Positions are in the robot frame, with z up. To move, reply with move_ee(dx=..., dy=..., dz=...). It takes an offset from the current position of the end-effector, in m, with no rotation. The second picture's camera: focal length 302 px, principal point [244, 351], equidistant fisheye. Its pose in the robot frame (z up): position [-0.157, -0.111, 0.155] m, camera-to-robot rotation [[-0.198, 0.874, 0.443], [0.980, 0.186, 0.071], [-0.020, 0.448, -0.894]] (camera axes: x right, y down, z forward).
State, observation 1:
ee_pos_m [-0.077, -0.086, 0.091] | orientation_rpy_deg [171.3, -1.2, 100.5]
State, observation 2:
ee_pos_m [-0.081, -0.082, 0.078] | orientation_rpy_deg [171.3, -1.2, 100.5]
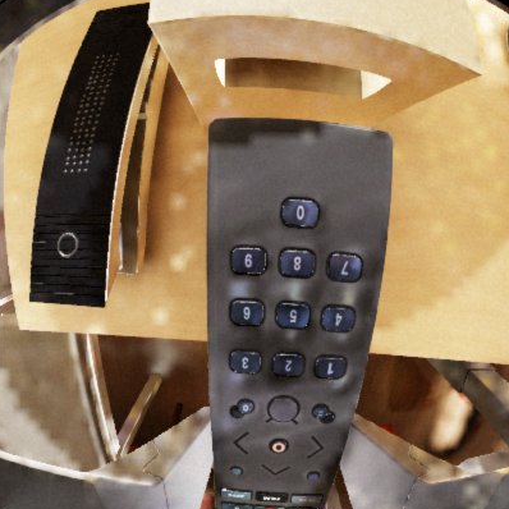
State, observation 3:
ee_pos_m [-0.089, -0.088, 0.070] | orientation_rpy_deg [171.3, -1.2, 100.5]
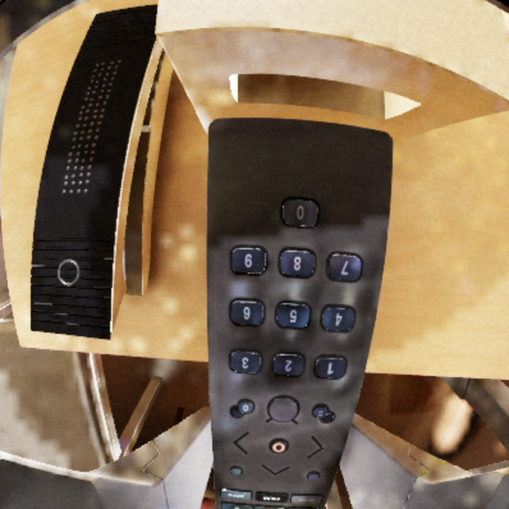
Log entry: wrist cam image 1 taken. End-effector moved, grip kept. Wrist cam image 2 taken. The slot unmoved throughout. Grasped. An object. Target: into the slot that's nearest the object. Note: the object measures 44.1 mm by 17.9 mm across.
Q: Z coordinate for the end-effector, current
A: 0.070
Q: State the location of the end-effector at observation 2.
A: [-0.081, -0.082, 0.078]
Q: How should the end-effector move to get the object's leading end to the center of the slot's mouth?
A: move_ee(dx=-0.012, dy=0.004, dz=-0.001)
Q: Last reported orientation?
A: [171.3, -1.2, 100.5]
